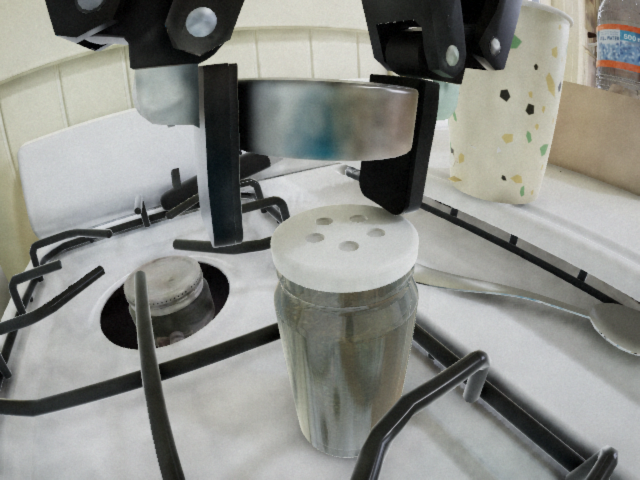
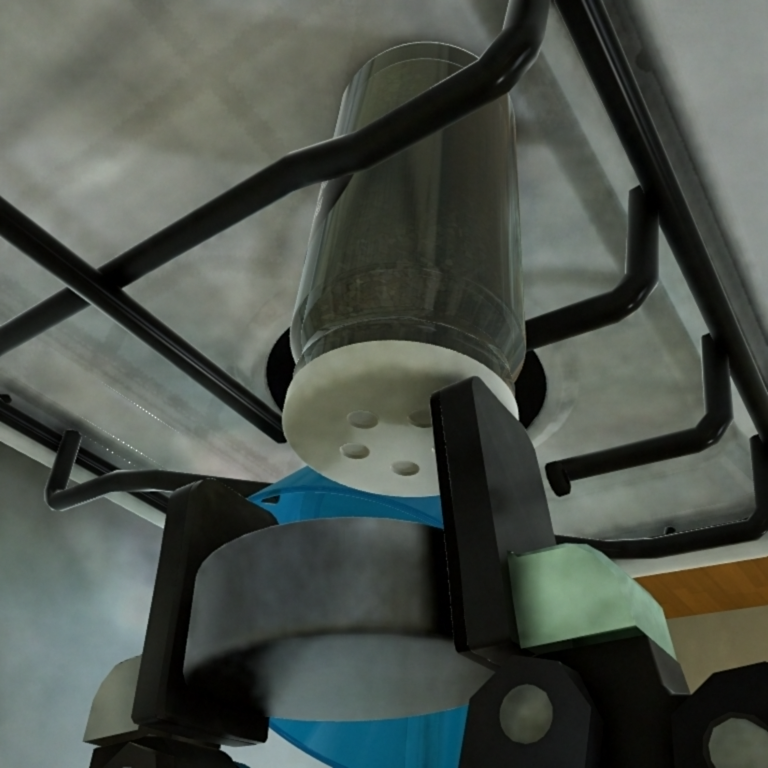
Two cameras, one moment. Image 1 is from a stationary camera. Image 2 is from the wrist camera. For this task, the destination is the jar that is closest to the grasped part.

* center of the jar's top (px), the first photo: [344, 230]
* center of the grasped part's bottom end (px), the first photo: [318, 137]
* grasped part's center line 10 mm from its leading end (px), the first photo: [320, 96]
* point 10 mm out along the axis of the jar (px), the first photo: [343, 194]
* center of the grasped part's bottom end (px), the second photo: [350, 583]
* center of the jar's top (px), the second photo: [398, 442]
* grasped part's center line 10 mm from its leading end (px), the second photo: [350, 654]
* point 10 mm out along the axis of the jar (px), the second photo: [394, 496]
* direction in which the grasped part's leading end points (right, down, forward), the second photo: [-0.03, -0.79, 0.61]
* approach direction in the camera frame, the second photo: [0.08, -0.79, 0.61]
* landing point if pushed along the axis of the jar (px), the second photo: [367, 441]
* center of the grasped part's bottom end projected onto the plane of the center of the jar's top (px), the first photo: [324, 230]
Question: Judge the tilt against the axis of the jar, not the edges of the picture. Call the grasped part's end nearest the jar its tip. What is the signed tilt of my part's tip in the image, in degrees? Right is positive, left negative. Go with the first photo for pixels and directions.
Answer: -6.3°
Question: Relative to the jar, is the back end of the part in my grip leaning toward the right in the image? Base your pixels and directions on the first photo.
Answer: Yes
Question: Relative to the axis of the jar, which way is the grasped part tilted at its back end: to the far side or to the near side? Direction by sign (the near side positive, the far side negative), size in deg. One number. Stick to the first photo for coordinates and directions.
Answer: 0.6
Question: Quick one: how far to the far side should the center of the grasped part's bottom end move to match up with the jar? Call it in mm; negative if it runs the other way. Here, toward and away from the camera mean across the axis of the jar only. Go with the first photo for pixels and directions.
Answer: 0
